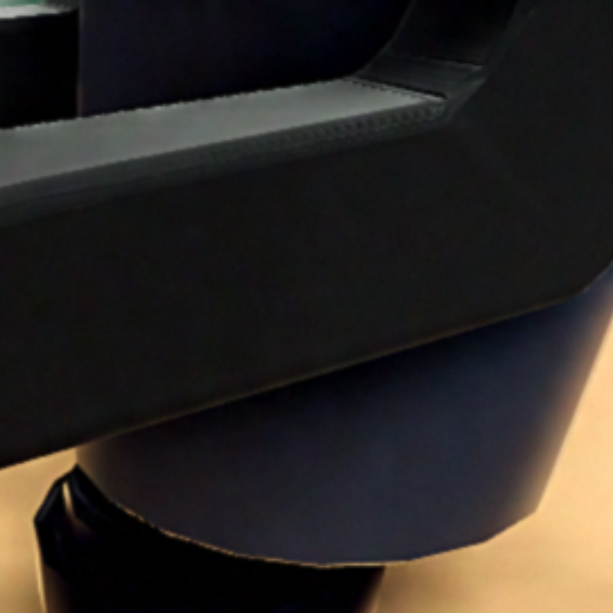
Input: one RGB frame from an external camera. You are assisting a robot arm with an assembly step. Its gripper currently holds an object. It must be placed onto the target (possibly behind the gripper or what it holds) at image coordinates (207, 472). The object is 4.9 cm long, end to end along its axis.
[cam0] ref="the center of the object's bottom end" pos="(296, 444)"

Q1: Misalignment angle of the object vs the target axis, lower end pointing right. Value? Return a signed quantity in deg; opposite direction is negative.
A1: -3

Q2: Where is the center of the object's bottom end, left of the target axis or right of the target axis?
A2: Right

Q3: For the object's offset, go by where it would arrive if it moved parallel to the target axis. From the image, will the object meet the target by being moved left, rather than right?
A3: Yes

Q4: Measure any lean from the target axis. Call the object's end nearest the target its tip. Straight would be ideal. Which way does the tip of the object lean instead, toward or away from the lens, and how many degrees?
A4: Toward the lens, 2°

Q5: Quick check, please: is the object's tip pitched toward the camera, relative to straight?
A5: Yes

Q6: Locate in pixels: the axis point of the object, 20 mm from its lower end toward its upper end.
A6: (357, 114)

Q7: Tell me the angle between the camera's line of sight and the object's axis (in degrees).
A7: 63°

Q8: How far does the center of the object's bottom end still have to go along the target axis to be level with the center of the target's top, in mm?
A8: 2 mm
